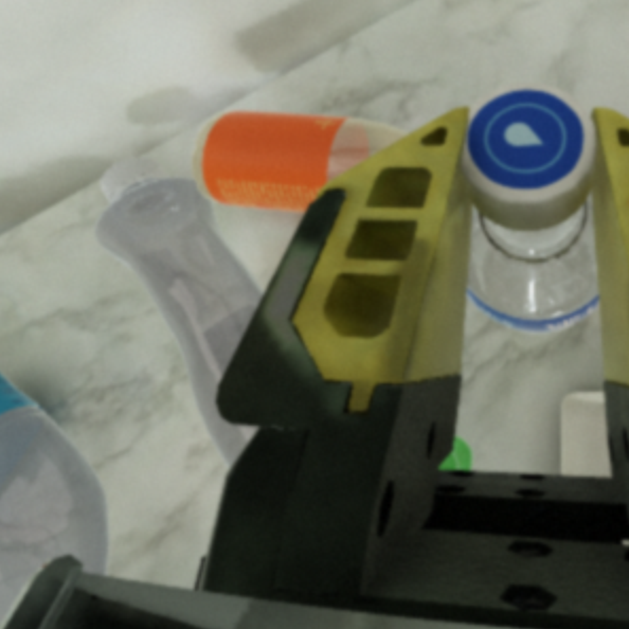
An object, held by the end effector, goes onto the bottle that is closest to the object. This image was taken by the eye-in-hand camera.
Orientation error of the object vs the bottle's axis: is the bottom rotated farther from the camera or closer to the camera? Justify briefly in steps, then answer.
Bottom at (527, 169)
10 mm back along its center line: (525, 148)
If it were straight, that would be at (526, 154)
The difference has a component of 5.7 px farther from the camera
At about 4.24 px/mm, that's 5.7 / 4.24 = 1.3 mm
Its tail end leans asin(1.3 / 10) = 7° that way, so its bottom points closer to the camera
So: closer
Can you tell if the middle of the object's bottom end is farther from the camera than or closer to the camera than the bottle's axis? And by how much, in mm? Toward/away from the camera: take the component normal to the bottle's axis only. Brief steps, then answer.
Bottom at (527, 169), bottle at (531, 192)
Gap along the axis ≈ 10.1 mm
Pushed straight on, it lands at (528, 182)
Its miss has a component of 10.1 px farther from the camera
Scale that way ≈ 3.75 px/mm
Offset = 10.1 / 3.75 = 2.7 mm
So: 2.7 mm farther
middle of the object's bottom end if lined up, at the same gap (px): (530, 180)
